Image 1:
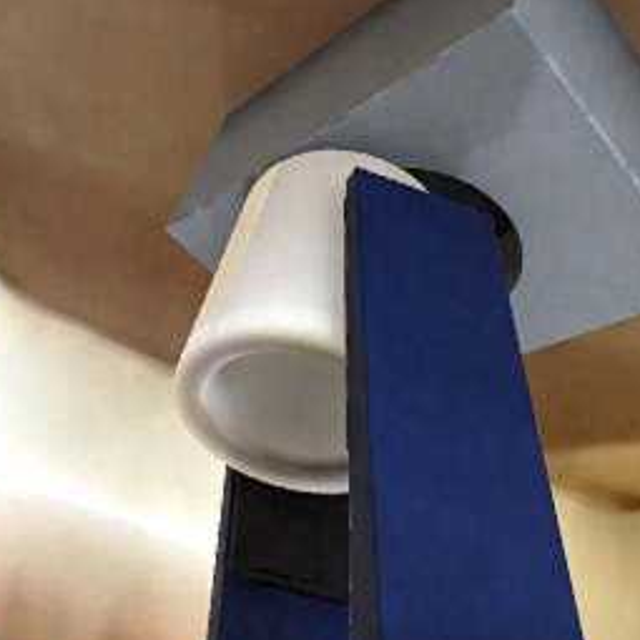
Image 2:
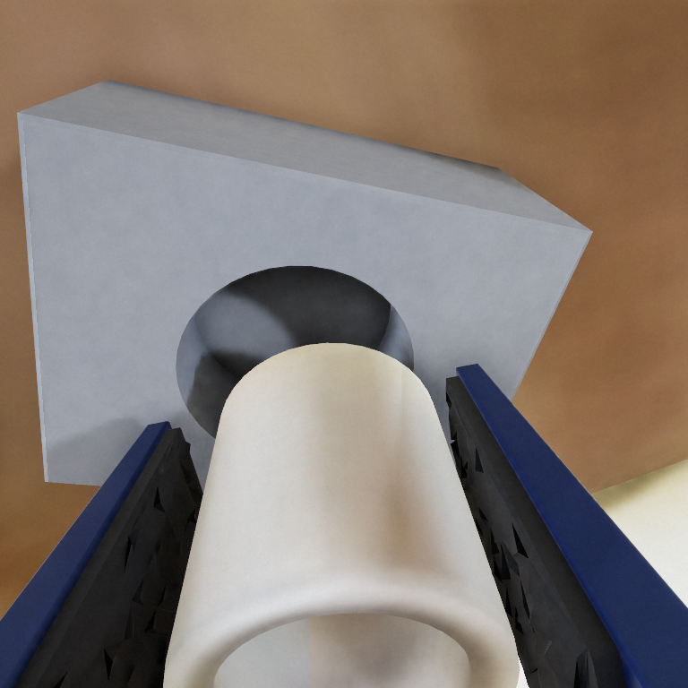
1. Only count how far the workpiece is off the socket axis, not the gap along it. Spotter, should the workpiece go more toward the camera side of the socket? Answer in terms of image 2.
Yes

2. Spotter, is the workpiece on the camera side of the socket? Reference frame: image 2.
No

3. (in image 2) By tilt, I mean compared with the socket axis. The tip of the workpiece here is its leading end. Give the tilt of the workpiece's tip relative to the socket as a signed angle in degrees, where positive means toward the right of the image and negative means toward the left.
+3°

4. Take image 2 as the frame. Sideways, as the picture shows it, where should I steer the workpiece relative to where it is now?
Further left
